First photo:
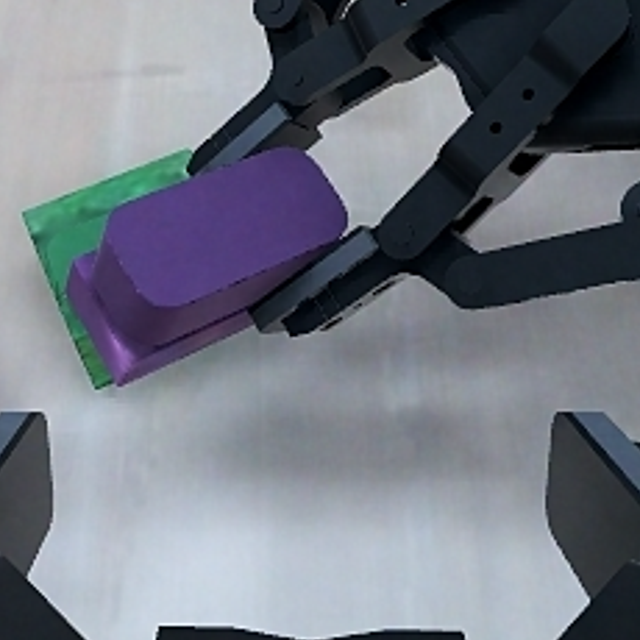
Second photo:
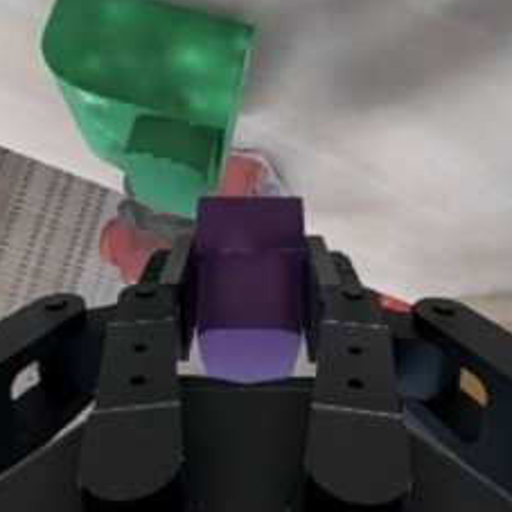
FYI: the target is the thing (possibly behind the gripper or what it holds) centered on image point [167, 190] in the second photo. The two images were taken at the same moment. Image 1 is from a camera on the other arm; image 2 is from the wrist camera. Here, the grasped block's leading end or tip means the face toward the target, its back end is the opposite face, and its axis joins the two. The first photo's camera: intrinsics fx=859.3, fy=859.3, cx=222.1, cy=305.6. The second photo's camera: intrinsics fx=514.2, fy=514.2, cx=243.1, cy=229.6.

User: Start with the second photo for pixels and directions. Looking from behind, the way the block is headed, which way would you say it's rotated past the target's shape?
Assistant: Counterclockwise.
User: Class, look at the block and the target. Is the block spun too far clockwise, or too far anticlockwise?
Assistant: anticlockwise
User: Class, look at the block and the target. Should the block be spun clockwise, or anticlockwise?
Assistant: clockwise
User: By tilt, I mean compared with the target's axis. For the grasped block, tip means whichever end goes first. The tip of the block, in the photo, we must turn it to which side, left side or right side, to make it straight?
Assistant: right
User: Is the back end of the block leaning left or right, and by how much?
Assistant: Right, 10°
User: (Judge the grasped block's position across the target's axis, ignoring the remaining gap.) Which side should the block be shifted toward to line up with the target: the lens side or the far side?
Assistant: the far side
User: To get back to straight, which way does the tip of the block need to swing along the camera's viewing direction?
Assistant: Toward the camera
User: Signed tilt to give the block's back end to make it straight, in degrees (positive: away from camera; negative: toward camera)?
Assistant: +17°
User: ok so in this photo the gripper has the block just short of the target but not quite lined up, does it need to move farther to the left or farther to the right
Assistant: farther to the left
